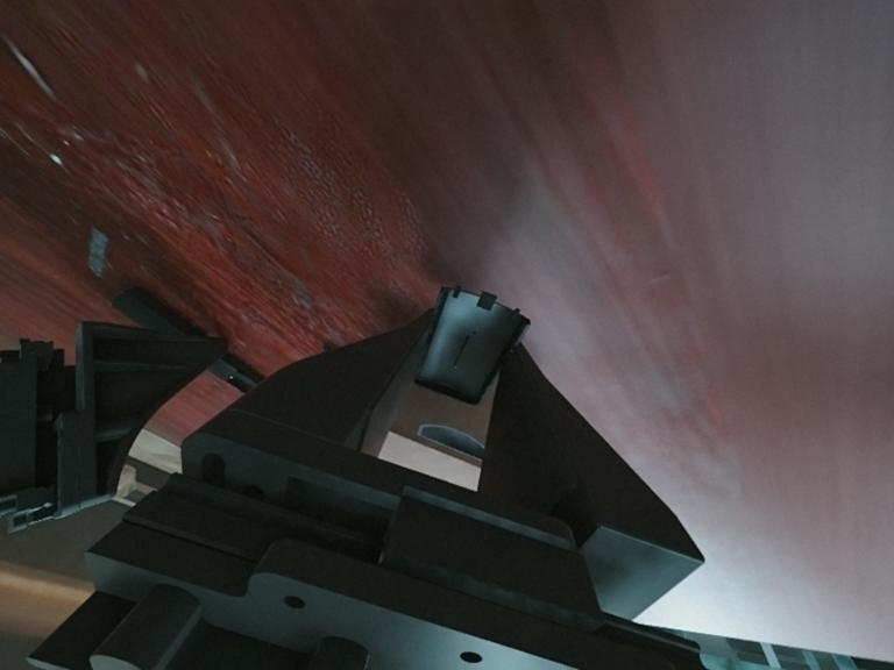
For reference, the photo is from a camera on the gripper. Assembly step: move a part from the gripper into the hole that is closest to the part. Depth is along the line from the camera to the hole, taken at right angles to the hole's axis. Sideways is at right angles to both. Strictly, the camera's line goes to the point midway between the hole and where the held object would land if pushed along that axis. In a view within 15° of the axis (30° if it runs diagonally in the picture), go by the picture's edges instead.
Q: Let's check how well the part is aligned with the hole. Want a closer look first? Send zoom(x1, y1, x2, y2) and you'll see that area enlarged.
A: zoom(300, 270, 540, 510)
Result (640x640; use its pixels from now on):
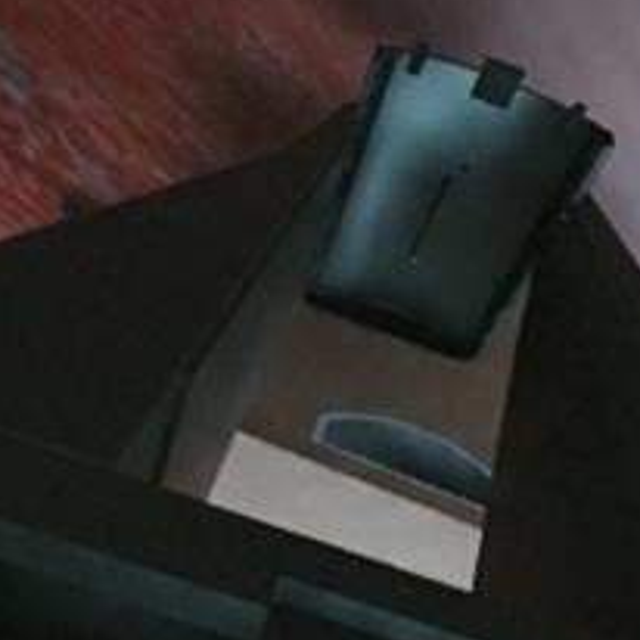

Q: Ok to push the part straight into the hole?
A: Not yet. Tilt the part's back end 4 degrees right, pivoting on its leading end. Move the part 1.9 cm right and 0.3 cm towards the camera. Then push it straight in.

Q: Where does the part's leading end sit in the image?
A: (387, 323)

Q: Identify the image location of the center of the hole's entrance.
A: (416, 454)

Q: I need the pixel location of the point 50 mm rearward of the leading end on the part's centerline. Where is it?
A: (481, 121)

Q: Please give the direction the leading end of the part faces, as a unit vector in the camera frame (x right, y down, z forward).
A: [-0.28, 0.73, 0.63]

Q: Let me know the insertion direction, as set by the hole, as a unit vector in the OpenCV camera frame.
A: [-0.32, 0.68, 0.66]

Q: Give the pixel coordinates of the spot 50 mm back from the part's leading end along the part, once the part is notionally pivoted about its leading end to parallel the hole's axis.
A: (495, 137)

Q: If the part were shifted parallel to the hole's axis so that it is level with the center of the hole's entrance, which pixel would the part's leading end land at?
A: (350, 387)

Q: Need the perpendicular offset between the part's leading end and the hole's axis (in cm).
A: 1.9 cm
